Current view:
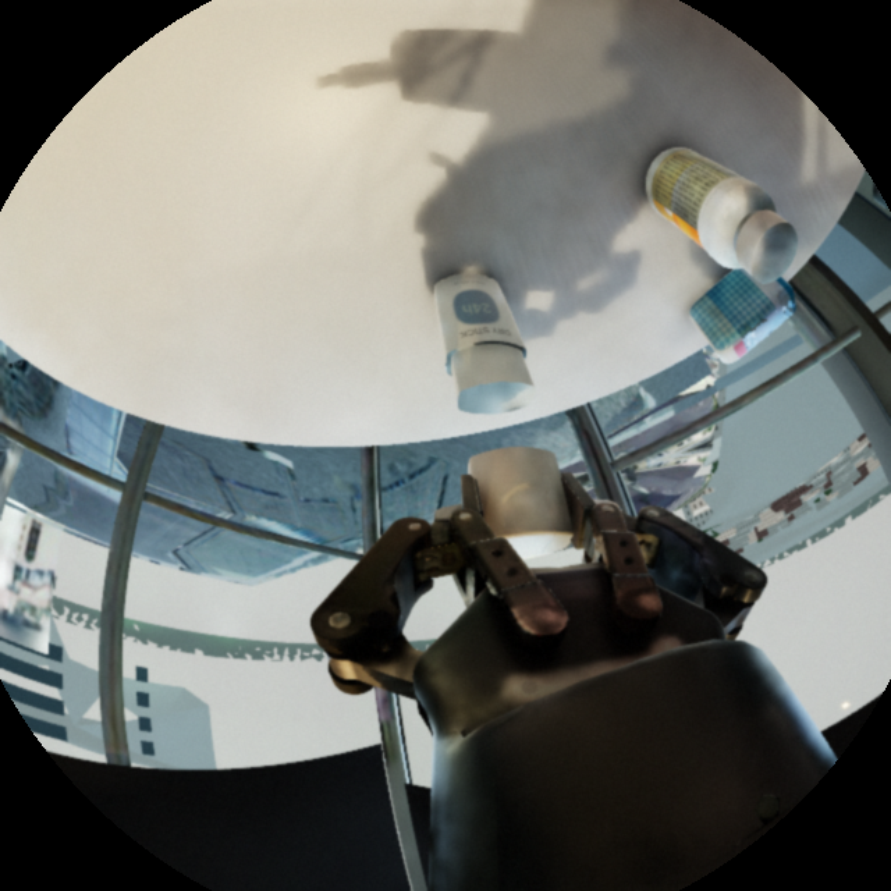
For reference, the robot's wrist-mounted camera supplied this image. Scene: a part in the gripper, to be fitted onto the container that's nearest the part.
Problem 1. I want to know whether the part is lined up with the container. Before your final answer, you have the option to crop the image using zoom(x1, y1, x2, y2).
zoom(390, 330, 630, 570)
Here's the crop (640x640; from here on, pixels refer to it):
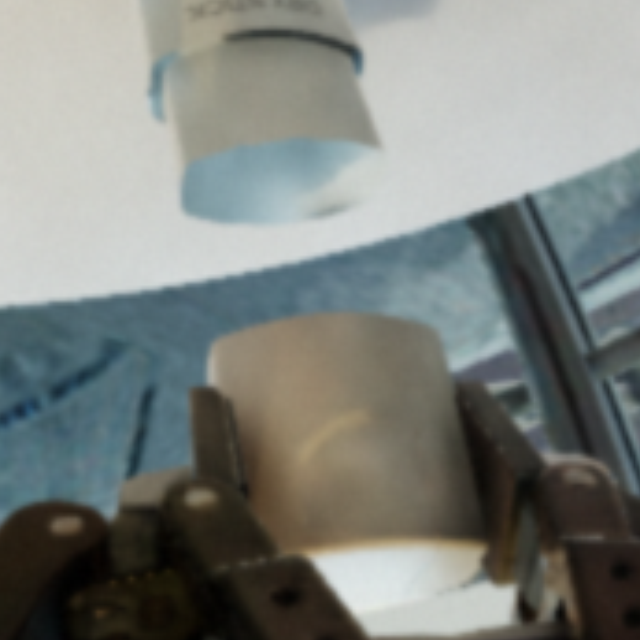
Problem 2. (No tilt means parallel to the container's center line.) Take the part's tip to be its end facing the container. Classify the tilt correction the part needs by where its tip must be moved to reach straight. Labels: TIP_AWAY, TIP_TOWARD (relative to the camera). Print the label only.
TIP_TOWARD
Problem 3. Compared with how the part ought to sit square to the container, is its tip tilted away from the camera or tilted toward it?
Away from the camera
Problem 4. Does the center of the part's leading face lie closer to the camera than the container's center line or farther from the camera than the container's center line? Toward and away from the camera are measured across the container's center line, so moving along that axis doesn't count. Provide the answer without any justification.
farther
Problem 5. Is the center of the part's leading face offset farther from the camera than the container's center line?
yes
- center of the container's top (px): (284,184)
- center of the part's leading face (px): (323,359)
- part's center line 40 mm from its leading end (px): (353,553)
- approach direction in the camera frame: [-0.11, -0.84, 0.53]
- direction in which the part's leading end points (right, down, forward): [-0.03, -0.79, 0.61]
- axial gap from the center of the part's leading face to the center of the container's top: 27.4 mm
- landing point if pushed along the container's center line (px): (295,243)
